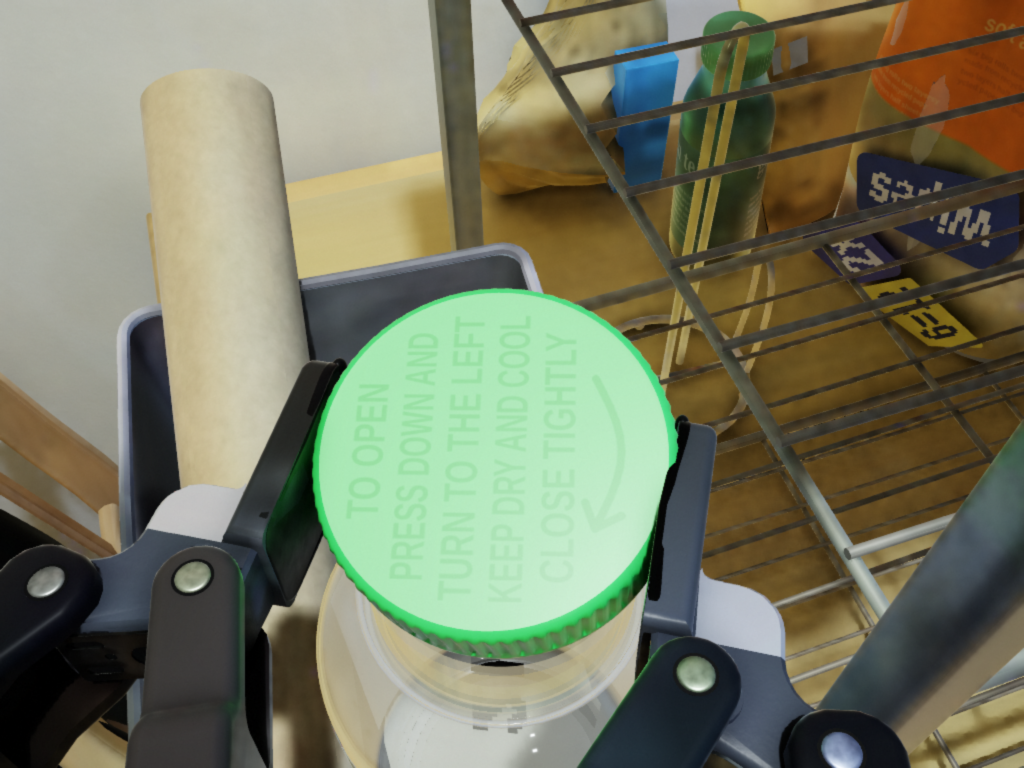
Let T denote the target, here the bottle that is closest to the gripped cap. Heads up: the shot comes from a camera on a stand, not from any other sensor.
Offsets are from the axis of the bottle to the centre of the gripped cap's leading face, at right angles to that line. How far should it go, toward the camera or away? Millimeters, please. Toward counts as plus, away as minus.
+5.8 mm
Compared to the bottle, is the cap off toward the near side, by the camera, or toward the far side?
Toward the far side, 5.8 mm.
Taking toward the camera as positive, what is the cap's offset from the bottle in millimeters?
-5.8 mm
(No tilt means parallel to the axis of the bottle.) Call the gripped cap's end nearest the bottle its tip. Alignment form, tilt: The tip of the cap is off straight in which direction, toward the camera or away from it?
The tip is off straight by 15.7° away from the camera.
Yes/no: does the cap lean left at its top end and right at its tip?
yes
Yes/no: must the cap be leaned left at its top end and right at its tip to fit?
no
